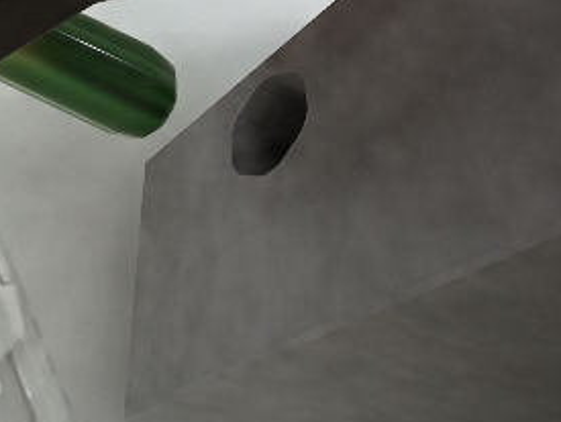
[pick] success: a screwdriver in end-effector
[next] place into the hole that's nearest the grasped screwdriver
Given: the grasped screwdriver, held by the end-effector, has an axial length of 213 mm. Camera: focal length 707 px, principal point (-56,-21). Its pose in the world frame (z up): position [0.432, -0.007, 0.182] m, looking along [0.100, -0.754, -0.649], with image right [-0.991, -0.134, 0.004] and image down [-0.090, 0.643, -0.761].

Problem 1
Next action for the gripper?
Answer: Move the screwdriver 5.7 mm up in the image. Then push it straight in.

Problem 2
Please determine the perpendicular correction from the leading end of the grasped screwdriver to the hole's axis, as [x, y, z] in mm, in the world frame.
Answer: [-2.2, -2.8, 4.6]

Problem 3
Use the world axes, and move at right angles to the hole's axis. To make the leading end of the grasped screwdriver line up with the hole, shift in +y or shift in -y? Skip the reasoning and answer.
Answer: -y

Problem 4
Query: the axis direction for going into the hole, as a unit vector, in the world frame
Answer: [-0.92, 0.14, -0.36]

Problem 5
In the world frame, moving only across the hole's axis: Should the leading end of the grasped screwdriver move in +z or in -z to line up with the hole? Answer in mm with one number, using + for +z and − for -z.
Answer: +4.6

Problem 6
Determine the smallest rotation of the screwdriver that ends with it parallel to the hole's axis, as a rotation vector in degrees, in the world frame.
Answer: [0, -2, 0]
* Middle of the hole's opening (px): (266,123)
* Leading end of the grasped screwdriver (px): (166,107)
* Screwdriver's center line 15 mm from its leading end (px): (93,72)
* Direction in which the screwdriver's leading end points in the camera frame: [0.90, 0.43, 0.02]
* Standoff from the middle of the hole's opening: 17.8 mm
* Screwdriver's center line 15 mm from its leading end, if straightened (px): (94,72)
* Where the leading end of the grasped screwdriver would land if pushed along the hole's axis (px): (250,149)
